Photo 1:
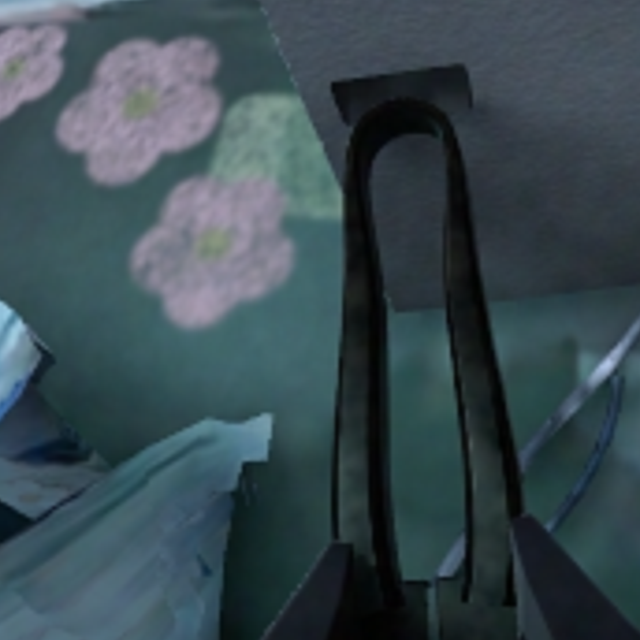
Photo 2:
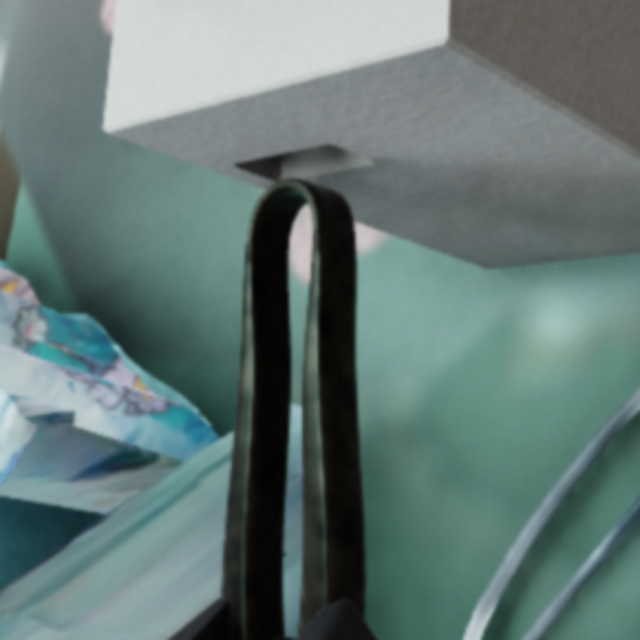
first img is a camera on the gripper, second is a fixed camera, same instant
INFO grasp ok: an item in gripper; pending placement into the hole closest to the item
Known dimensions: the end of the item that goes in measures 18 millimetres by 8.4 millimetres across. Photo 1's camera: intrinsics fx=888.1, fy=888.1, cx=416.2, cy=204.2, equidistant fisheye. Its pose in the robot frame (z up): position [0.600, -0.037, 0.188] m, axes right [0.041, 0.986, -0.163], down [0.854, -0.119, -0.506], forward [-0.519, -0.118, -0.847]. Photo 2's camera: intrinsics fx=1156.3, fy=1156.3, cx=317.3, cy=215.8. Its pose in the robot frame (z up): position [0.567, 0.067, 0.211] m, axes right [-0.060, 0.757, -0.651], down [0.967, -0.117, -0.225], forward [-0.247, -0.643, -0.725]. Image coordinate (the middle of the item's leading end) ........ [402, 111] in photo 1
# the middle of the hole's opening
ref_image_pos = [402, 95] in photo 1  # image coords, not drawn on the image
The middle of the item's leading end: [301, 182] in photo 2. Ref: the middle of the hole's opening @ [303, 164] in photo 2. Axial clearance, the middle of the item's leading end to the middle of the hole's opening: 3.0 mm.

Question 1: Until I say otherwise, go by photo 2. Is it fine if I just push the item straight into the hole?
No. Twist the item 4 degrees clockwise, as seen from its rear end. Then guide it straight in.

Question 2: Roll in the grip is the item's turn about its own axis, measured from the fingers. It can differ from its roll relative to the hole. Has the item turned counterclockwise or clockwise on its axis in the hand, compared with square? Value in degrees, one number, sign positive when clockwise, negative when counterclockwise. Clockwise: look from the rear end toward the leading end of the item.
-11
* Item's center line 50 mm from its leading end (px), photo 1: [424, 433]
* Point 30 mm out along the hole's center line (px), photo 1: [411, 267]
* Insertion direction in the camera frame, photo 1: [-0.05, -0.85, 0.52]
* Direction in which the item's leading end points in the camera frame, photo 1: [-0.06, -0.87, 0.48]
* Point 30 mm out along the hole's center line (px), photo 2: [292, 351]
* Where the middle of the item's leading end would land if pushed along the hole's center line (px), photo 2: [302, 164]
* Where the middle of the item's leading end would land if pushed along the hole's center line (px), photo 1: [401, 96]

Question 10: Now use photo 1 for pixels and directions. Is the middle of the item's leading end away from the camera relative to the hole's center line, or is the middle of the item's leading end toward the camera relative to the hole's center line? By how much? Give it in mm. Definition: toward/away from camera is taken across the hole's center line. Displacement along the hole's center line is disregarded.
0 mm

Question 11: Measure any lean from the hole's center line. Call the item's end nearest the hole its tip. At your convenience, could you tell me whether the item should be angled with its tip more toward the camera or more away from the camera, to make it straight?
Away

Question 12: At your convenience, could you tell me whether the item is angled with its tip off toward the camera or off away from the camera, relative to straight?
Toward
